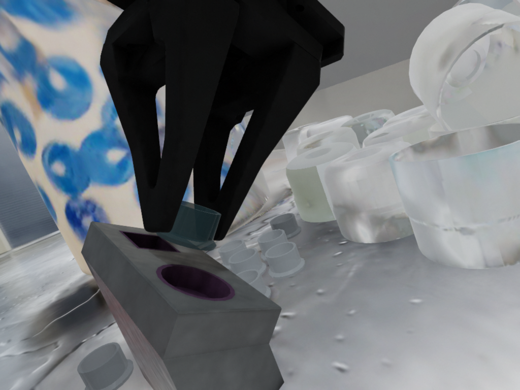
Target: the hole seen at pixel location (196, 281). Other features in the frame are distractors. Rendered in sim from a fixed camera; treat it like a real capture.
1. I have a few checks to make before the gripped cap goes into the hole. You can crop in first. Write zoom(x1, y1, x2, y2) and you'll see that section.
zoom(80, 140, 260, 320)
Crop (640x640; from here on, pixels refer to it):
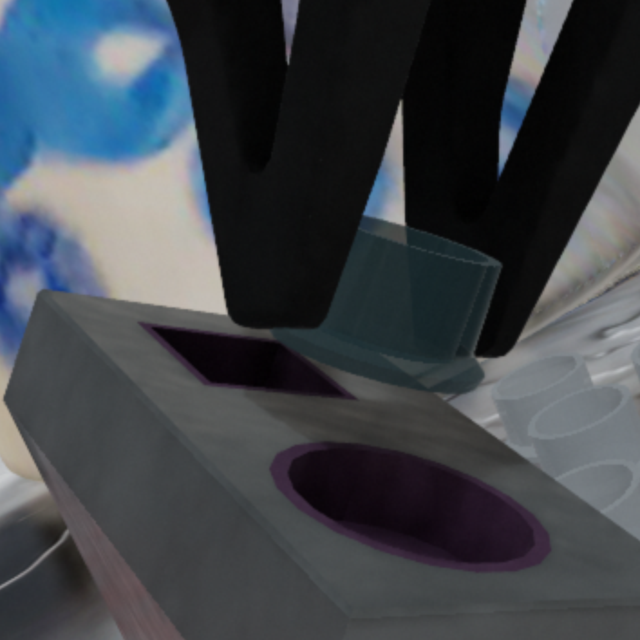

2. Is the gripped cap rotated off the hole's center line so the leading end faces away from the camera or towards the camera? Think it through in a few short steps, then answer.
Leading end at [375, 356]
10 mm back along its center line: [404, 264]
If it were straight, that would be at [406, 266]
The difference has a component of 0.8 px away from the camera
At about 1.69 px/mm, that's 0.8 / 1.69 = 0.5 mm
Its rear end leans asin(0.5 / 10) = 3° that way, so its leading end points towards the camera
Final answer: Towards

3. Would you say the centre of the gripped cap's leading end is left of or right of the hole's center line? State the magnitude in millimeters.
Left, 8.2 mm

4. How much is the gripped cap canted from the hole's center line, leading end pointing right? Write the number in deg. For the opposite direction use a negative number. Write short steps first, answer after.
Leading end at [375, 356]
10 mm back along its center line: [404, 264]
If it were straight, that would be at [406, 266]
The difference has a component of 2.1 px left
At about 9.79 px/mm, that's 2.1 / 9.79 = 0.2 mm
Its rear end leans asin(0.2 / 10) = 1° that way, so its leading end points right
Final answer: 1

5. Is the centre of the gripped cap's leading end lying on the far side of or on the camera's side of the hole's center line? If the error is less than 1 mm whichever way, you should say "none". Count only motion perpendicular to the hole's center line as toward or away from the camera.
Far side
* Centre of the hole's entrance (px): [413, 502]
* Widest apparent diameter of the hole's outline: 255 px
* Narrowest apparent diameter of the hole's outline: 89 px
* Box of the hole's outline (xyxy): [288, 448, 534, 563]
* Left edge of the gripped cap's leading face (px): [266, 324]
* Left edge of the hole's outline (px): [289, 464]
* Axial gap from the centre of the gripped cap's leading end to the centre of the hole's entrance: 8.7 mm
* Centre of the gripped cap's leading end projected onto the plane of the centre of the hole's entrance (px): [348, 435]
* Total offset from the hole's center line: 15.8 mm
